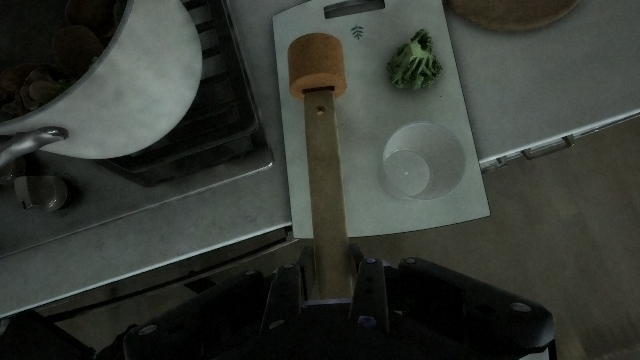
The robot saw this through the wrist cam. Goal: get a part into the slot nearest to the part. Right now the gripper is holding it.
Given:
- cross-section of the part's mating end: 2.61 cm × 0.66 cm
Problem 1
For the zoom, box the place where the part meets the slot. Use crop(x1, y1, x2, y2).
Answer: crop(250, 60, 400, 210)
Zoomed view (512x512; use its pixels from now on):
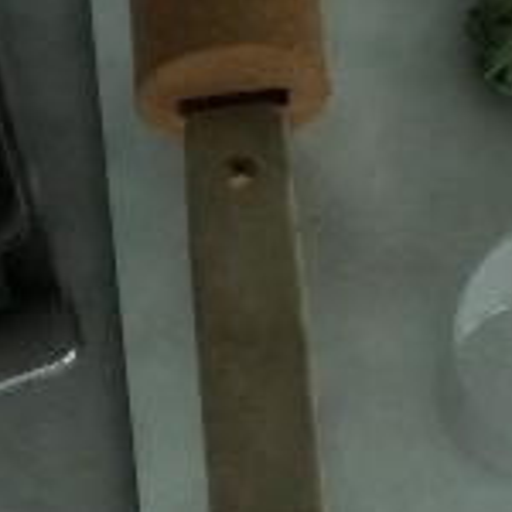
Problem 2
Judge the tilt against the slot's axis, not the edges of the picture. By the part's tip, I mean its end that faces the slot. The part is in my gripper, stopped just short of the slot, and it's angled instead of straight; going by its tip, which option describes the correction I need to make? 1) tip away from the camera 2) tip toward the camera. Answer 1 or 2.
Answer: 2
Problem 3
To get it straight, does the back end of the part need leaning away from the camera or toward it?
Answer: Away from the camera
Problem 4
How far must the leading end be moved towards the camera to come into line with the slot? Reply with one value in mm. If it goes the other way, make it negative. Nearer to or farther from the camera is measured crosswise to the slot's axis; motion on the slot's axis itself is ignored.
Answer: -3
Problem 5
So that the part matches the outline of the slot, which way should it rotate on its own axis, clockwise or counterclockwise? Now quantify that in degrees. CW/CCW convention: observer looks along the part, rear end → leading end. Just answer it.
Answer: 0°
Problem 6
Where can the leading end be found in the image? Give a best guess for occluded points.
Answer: [233, 111]
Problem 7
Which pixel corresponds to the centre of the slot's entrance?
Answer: [232, 103]
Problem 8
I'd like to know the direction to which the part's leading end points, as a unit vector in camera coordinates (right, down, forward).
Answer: [-0.07, -0.95, 0.32]
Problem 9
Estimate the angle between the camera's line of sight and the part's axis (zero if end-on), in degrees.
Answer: 53
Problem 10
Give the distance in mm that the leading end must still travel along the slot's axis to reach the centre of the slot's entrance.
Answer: 4 mm
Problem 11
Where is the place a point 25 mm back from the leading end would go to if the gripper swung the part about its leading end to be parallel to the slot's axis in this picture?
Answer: [240, 205]
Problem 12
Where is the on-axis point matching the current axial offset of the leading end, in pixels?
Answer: [233, 116]
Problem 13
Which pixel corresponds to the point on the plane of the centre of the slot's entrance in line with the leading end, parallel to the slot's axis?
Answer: [232, 97]
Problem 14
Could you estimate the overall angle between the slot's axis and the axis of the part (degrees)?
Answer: 9
